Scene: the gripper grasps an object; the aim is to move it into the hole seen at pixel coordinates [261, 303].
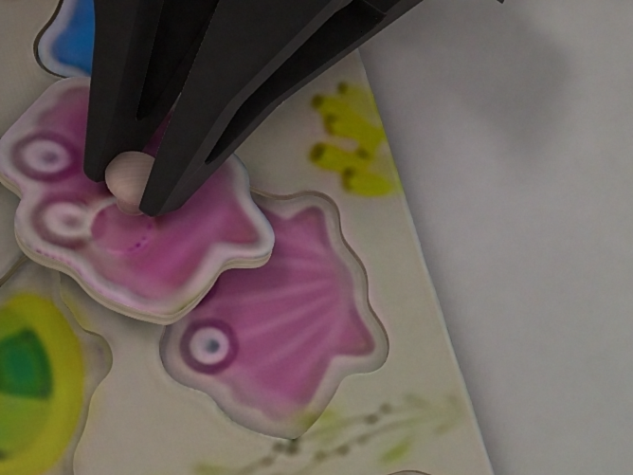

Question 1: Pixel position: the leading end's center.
(134, 198)
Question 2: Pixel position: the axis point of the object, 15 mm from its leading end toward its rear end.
(139, 153)
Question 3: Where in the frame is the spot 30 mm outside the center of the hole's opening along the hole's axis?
(264, 265)
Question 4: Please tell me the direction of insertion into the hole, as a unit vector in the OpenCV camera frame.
[-0.22, 0.22, 0.95]
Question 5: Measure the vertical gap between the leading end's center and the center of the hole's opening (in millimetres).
19.7 mm
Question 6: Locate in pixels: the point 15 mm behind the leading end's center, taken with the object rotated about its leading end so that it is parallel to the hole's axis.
(126, 171)
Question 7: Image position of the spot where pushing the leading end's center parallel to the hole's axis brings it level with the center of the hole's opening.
(142, 229)
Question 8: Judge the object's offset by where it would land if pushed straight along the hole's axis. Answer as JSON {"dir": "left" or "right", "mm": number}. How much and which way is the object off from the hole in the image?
{"dir": "left", "mm": 25.3}
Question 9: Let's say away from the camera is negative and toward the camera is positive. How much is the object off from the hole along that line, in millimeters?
-21.6 mm
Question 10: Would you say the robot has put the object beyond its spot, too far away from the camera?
Yes
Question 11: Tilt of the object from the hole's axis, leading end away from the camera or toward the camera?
toward
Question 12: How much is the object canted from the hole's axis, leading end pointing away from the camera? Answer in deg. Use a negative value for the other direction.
-16.7
